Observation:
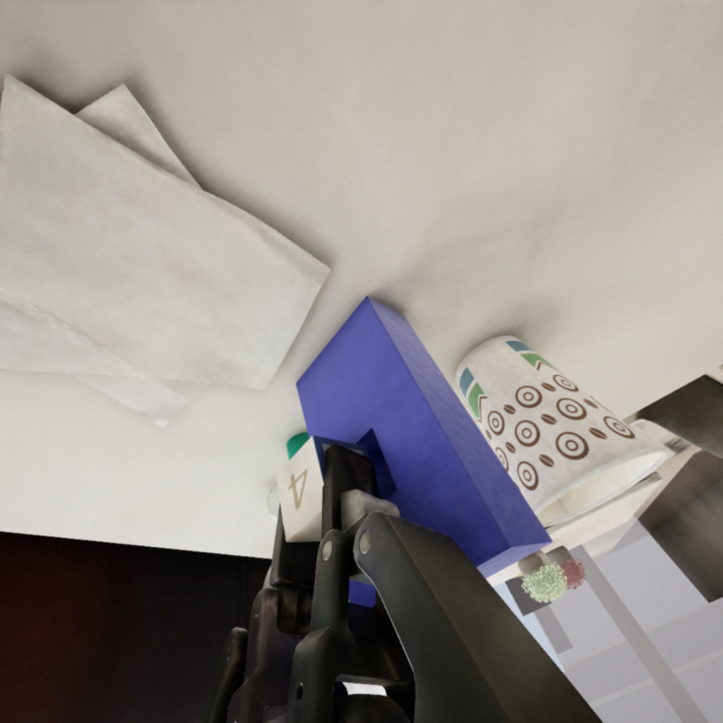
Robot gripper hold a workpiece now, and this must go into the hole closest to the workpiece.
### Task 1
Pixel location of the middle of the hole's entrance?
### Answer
(362, 475)
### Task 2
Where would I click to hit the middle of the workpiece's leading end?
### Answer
(355, 492)
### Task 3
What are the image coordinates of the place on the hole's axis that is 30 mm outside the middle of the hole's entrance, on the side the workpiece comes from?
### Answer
(307, 470)
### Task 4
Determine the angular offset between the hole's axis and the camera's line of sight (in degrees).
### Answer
47 degrees
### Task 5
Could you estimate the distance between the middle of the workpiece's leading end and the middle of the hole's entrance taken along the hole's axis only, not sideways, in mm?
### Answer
0.9 mm
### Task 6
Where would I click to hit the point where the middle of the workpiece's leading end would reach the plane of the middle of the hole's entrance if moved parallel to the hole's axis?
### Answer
(356, 492)
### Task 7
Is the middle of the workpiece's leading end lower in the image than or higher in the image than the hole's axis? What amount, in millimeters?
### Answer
Lower, 7.2 mm
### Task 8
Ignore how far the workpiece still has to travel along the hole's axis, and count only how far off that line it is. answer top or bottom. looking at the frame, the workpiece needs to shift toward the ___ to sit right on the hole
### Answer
top
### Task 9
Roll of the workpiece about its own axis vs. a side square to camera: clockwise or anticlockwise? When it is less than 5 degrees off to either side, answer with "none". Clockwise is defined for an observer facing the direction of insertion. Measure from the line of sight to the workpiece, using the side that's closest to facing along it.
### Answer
Anticlockwise
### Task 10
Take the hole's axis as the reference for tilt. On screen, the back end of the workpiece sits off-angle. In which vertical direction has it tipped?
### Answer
Up
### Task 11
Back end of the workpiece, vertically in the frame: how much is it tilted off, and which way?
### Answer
2°, up
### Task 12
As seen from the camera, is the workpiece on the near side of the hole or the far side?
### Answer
far
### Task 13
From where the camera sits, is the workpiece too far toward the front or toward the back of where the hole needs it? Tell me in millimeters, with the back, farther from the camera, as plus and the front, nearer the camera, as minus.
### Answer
+2.8 mm
